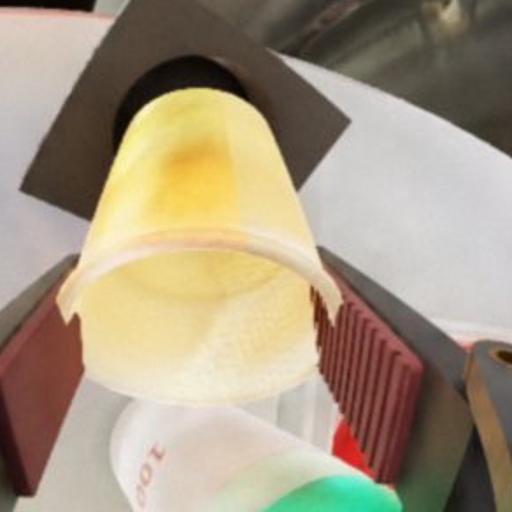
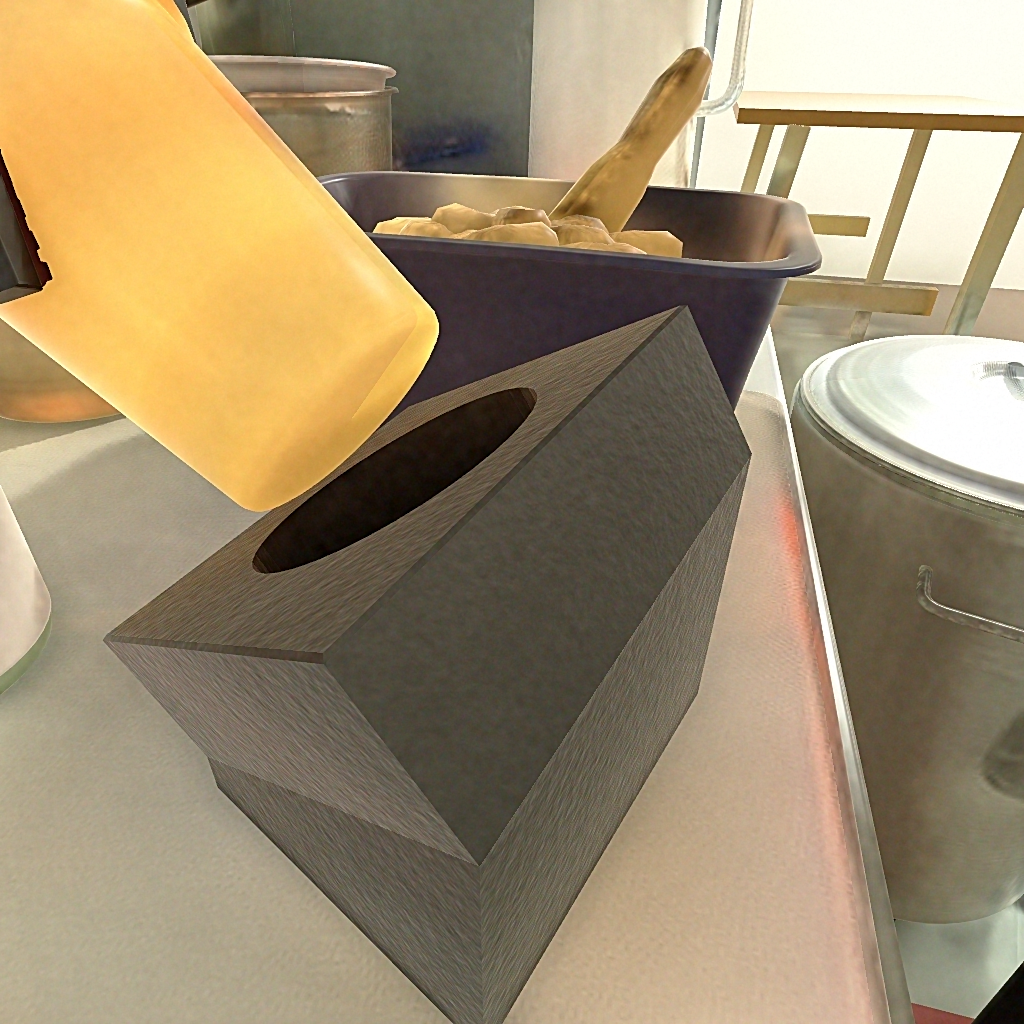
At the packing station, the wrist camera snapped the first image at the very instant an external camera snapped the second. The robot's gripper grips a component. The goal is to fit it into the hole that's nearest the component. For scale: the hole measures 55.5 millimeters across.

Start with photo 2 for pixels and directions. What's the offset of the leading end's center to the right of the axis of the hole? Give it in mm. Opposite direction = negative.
-1.3
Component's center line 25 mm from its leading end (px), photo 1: (199, 200)
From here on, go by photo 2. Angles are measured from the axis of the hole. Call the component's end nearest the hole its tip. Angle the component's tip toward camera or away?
away
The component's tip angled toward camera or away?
toward
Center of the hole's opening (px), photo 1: (198, 136)
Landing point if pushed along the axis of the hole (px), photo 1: (190, 143)
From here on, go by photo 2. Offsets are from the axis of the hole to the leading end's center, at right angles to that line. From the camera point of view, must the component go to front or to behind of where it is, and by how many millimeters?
To front, 3.3 mm
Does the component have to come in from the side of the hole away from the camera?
Yes
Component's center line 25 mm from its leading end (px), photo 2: (243, 318)
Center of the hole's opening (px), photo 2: (394, 471)
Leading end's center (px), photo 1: (198, 150)
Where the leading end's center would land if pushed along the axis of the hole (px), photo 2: (385, 472)
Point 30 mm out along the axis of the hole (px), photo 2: (292, 313)
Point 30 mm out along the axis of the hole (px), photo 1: (224, 156)
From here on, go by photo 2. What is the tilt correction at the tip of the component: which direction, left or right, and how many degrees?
Left, 13.8°
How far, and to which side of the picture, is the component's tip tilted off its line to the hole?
13.8° to the right
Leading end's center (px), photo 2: (351, 419)
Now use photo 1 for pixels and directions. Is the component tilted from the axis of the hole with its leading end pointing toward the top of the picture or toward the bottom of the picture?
Up
